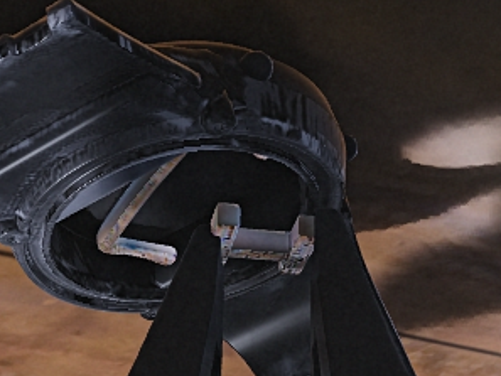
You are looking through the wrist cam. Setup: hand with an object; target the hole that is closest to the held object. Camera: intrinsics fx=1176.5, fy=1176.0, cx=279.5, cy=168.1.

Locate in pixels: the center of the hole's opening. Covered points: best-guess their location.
(183, 230)

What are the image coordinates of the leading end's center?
(260, 228)

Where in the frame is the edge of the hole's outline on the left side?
(53, 261)

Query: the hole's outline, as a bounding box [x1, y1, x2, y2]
[50, 150, 311, 298]

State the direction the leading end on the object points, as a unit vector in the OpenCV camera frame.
[0.01, -0.87, 0.49]

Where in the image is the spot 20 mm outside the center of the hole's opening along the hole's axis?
(211, 361)

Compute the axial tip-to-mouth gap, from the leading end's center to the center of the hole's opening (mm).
3.1 mm

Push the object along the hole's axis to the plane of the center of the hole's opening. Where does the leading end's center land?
(256, 209)

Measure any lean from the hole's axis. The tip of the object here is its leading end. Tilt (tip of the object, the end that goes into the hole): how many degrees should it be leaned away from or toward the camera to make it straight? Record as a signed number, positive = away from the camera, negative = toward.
4°

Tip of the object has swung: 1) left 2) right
2

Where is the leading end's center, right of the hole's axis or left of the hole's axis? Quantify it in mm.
right, 10.2 mm

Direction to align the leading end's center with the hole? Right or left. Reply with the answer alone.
left

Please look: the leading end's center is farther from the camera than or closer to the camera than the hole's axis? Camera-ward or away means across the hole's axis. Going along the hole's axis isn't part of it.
closer

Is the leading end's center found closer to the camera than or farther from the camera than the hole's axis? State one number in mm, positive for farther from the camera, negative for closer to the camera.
-0.9

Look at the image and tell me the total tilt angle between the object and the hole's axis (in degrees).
14°
